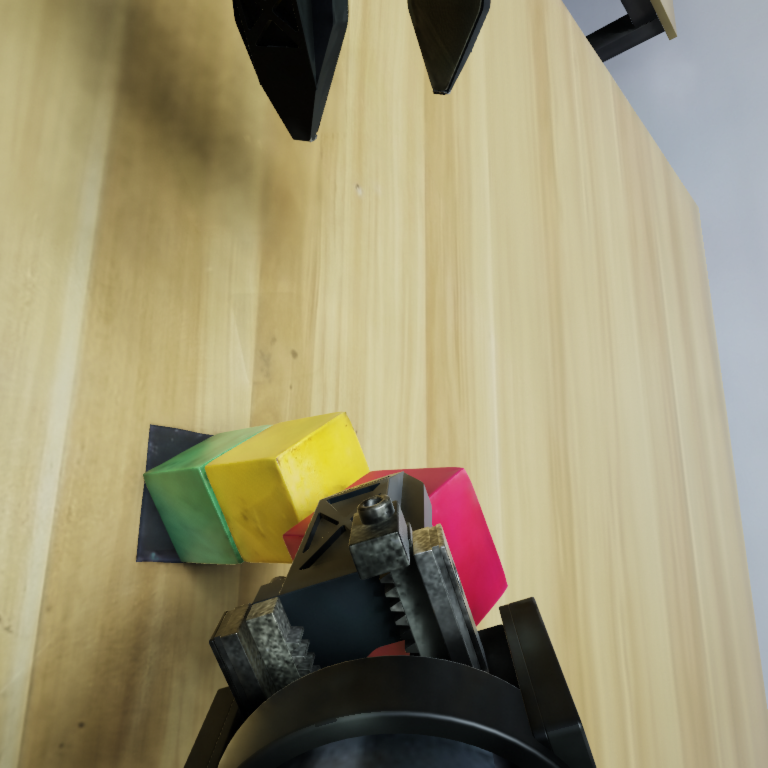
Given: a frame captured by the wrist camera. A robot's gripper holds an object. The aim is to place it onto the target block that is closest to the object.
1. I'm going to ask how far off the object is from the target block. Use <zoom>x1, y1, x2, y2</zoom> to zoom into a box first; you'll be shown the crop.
<zoom>80, 298, 550, 768</zoom>
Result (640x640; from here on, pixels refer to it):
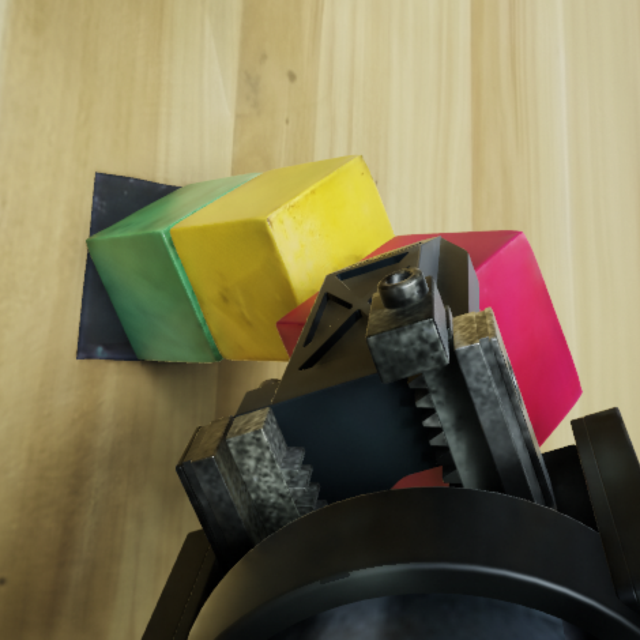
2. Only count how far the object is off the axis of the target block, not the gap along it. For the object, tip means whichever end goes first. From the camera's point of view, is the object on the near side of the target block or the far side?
The near side.
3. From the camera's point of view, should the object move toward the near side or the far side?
Toward the far side.
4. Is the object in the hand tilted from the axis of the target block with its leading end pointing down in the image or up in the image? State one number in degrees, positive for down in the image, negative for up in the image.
-3
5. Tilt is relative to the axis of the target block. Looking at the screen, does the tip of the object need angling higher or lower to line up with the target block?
Lower
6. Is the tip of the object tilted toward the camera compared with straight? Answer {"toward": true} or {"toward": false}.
{"toward": false}
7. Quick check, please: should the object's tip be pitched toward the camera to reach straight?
Yes
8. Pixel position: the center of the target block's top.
(346, 253)
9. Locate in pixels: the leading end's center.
(369, 351)
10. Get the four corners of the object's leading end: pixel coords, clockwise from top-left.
(272, 322), (395, 233), (450, 376), (341, 483)
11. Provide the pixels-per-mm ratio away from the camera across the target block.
2.9
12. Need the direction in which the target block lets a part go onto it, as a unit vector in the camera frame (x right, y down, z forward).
[-0.76, 0.16, 0.63]
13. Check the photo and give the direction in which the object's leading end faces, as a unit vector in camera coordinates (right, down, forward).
[-0.70, 0.12, 0.71]
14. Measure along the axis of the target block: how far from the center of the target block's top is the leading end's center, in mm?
12.9 mm
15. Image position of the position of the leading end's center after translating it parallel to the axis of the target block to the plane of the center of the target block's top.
(330, 350)
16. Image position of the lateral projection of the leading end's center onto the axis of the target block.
(384, 250)
